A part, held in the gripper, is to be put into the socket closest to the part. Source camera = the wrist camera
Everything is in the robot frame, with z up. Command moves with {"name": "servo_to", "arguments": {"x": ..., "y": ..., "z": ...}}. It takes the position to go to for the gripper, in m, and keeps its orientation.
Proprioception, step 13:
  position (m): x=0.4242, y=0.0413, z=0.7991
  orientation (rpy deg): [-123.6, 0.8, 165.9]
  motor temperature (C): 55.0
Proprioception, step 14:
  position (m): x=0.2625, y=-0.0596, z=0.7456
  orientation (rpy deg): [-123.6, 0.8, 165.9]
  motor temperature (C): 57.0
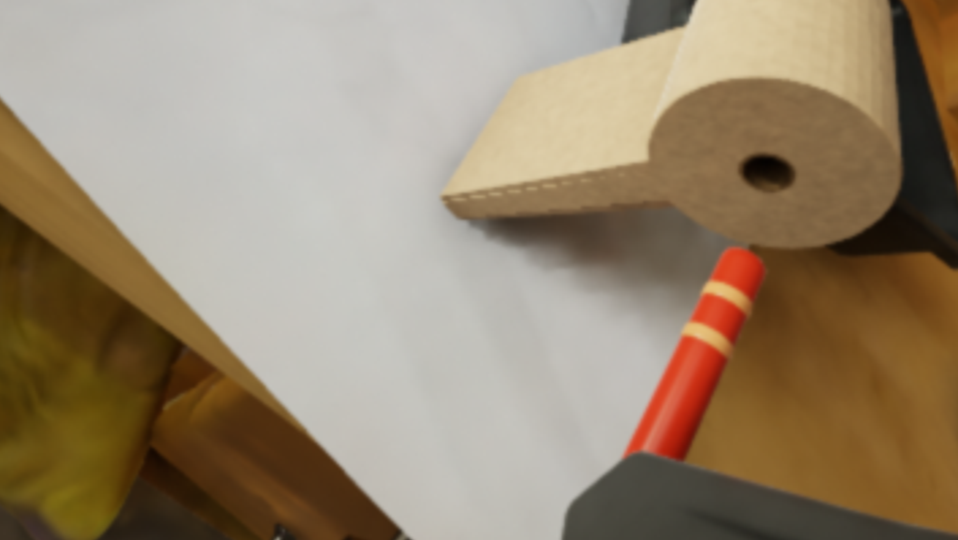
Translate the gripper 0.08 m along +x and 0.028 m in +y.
{"name": "servo_to", "arguments": {"x": 0.3425, "y": -0.0316, "z": 0.7456}}
